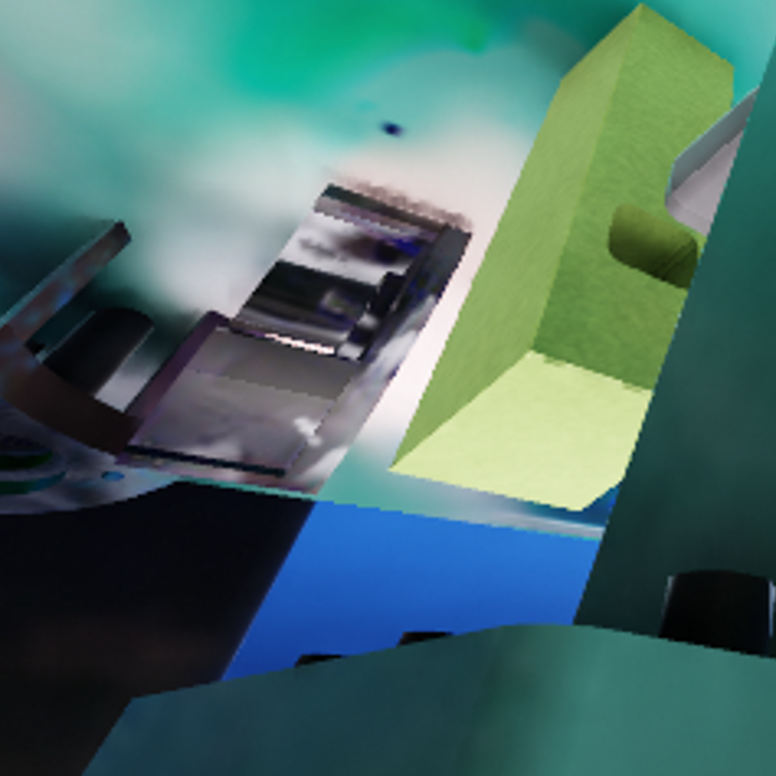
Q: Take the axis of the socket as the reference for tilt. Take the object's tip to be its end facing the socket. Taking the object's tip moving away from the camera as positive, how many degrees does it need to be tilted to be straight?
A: 3.9°

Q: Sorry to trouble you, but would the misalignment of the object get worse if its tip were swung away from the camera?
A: No

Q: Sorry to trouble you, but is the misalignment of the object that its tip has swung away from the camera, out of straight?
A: No

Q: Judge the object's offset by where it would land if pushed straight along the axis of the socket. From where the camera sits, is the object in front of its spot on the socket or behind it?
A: in front
